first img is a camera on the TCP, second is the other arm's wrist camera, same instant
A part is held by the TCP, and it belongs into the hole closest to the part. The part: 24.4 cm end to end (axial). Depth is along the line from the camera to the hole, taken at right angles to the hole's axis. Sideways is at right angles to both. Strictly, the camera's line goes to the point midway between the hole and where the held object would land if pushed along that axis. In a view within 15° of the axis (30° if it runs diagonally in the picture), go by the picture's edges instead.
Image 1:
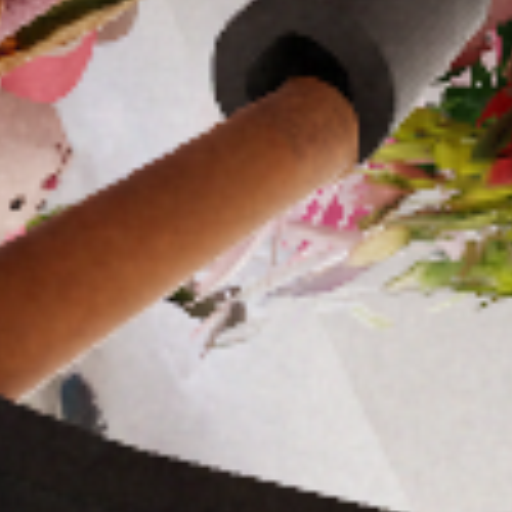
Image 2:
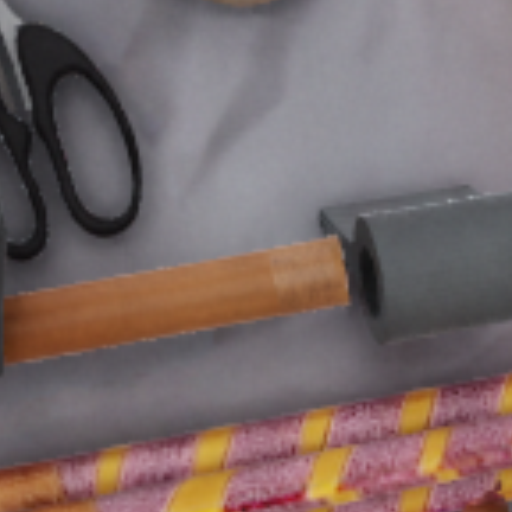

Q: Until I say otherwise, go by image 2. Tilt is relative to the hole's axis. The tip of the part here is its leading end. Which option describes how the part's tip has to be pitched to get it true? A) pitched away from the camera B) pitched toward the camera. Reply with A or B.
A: A

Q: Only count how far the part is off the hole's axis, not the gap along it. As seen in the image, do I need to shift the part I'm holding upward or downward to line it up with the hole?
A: downward

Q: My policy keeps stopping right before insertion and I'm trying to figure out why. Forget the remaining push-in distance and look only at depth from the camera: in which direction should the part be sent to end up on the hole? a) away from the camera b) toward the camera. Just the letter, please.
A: a

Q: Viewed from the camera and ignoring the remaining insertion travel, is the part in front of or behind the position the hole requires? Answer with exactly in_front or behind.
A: in_front

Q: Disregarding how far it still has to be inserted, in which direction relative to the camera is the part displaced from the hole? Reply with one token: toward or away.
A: toward
